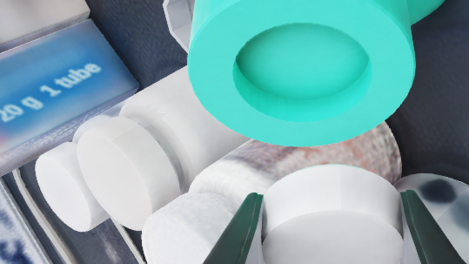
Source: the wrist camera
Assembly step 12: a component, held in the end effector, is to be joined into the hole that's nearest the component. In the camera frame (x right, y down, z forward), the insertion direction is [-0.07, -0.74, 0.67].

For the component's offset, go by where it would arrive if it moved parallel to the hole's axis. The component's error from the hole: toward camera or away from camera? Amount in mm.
Away from camera, 5 mm.

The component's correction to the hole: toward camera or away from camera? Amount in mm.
Toward camera, 5 mm.

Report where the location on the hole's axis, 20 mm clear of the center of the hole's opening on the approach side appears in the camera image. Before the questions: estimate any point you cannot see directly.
(304, 147)

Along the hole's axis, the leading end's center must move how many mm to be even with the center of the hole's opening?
30 mm

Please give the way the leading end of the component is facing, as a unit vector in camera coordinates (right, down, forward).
[-0.05, -0.74, 0.67]

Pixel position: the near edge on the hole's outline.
(300, 22)

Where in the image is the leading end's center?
(331, 203)

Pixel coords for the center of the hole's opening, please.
(303, 75)

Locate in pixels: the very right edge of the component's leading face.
(401, 201)

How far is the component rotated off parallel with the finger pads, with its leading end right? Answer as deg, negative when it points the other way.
0

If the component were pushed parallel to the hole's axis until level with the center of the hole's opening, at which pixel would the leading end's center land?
(326, 90)

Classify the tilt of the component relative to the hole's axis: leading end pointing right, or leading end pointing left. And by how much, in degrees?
right, 1°

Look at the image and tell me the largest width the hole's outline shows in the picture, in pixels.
139 px

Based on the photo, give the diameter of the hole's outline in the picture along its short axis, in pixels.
99 px

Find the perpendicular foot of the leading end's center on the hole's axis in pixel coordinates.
(304, 188)

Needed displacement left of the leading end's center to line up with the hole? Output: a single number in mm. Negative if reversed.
5

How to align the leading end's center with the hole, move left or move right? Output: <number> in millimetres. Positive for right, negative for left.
-5

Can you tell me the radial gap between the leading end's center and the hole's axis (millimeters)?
7 mm
